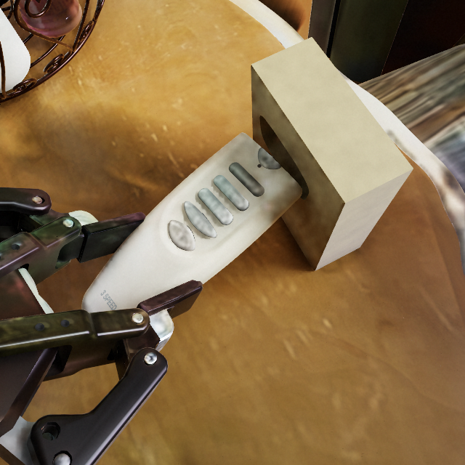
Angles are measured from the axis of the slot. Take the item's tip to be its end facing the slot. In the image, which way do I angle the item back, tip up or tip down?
Tip down
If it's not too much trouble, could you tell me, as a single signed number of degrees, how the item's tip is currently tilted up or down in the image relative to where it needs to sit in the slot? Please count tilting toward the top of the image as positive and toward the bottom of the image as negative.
+16°
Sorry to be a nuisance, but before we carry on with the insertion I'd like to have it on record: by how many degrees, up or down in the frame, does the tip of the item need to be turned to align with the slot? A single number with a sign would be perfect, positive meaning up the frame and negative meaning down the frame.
-16°
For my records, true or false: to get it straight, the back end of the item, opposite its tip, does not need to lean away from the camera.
True
